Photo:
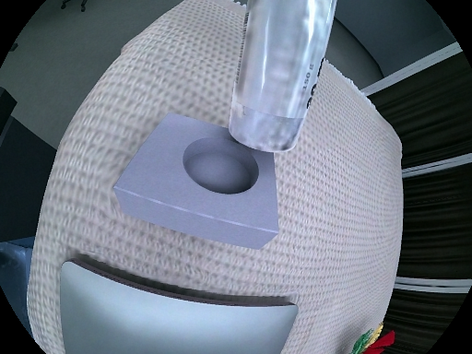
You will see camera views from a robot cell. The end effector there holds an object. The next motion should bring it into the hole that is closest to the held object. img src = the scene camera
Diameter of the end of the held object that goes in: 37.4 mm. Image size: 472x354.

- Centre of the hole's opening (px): (222, 161)
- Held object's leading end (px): (262, 135)
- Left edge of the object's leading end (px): (229, 127)
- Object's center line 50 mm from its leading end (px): (283, 42)
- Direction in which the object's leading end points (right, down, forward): [-0.15, 0.77, 0.62]
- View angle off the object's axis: 66.2°
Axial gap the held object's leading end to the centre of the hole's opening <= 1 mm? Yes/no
No
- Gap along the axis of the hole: 10.5 mm
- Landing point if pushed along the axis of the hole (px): (255, 149)
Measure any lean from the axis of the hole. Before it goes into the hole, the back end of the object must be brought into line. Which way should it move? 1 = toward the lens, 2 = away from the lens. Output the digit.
1
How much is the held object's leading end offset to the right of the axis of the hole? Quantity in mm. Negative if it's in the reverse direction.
13.6
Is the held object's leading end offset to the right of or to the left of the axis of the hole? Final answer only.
Right
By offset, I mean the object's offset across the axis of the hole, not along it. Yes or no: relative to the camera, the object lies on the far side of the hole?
Yes
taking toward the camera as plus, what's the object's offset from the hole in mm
-20.3 mm
